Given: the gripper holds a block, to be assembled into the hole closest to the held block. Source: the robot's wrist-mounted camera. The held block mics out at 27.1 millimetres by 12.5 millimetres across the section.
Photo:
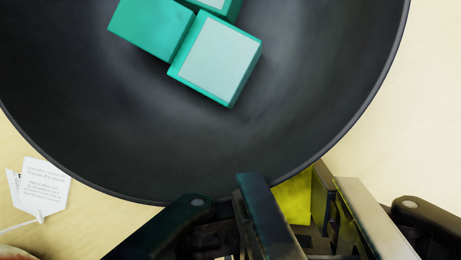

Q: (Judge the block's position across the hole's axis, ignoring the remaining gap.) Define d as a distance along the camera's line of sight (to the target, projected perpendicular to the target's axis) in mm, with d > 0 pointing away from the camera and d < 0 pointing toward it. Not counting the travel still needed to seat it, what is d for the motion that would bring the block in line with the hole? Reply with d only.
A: -6
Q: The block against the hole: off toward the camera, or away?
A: away
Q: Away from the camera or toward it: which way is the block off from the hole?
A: away
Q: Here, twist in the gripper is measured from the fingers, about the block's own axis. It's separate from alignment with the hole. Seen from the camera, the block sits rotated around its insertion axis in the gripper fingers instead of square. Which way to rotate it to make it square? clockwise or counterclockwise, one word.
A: counterclockwise
